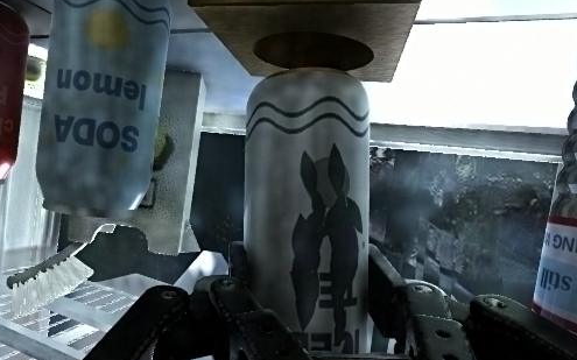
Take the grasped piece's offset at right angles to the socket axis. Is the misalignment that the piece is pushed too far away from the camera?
No
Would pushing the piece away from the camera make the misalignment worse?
No
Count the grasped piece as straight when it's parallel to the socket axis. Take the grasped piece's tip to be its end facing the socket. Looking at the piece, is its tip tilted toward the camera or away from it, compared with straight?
away
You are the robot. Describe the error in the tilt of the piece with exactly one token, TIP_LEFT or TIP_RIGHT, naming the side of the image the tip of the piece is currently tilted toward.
TIP_LEFT
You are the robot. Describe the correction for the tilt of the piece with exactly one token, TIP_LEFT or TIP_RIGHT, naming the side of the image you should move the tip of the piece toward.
TIP_RIGHT
